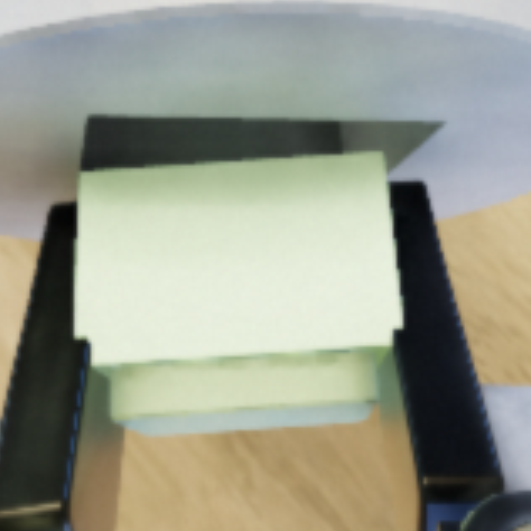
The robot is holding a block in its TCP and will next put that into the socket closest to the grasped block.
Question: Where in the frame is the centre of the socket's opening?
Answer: (241, 170)
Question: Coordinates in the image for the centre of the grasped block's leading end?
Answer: (241, 203)
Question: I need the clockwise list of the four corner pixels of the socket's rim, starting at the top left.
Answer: (86, 115), (448, 121), (347, 209), (73, 210)
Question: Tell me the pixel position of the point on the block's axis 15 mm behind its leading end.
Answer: (246, 334)
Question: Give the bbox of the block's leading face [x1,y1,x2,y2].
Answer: [78, 150, 384, 244]
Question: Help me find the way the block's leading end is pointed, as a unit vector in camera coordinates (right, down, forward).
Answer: [-0.06, -0.89, 0.45]
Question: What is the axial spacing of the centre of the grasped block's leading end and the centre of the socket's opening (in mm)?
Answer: 3.0
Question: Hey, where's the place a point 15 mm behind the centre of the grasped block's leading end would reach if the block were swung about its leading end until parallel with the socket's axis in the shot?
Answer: (246, 335)
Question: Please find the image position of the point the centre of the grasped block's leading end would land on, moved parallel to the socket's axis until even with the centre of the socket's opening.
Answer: (240, 178)
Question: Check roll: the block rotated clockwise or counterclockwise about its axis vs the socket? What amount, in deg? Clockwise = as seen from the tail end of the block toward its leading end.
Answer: 14° counterclockwise
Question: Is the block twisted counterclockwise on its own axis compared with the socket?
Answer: Yes
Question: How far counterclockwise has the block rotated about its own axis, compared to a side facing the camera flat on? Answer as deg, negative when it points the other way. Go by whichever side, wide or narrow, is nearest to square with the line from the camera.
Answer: 3
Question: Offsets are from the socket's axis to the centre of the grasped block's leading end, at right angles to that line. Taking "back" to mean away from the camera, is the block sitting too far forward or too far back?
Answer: too far back
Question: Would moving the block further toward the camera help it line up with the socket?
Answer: Yes
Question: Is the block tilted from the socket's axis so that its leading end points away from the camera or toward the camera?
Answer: Away
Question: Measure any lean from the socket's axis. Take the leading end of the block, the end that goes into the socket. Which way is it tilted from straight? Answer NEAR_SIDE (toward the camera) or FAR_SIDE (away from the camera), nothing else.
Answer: FAR_SIDE
